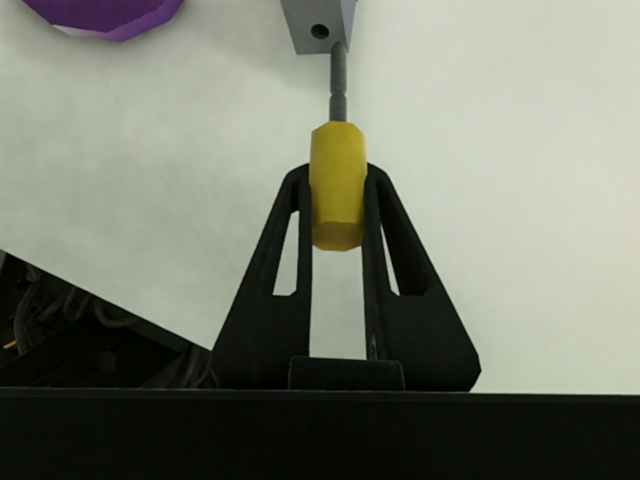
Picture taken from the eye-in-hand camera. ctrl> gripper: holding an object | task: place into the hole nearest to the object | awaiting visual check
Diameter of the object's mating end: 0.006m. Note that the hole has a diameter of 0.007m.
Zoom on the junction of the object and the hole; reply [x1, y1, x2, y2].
[280, 10, 390, 120]
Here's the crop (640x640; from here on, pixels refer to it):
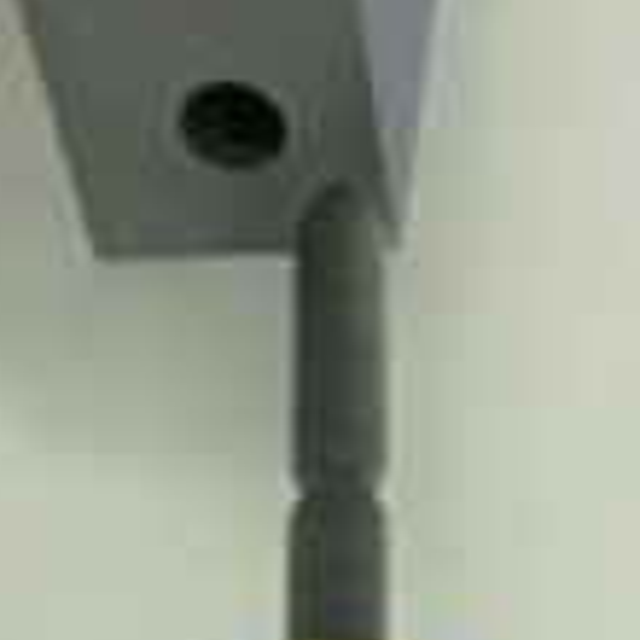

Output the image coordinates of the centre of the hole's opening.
[232, 127]

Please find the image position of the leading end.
[341, 203]

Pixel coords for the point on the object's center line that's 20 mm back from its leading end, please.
[338, 415]

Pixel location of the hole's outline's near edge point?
[238, 82]

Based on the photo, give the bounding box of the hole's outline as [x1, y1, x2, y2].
[179, 81, 286, 170]

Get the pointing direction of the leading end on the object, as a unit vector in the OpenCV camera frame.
[0.03, -0.88, 0.48]

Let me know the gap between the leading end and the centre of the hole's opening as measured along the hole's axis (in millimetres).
2.9

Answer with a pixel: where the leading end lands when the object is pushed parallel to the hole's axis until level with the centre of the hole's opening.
[346, 168]

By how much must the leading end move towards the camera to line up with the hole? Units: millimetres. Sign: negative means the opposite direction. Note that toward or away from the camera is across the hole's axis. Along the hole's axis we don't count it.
1.6

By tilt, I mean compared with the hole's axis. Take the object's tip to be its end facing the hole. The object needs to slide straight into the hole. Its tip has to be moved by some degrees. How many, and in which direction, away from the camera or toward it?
11 degrees, toward the camera.

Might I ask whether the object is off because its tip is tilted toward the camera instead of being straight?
No

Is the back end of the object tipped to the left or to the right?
right

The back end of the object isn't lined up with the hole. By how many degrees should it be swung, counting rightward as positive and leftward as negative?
-5°
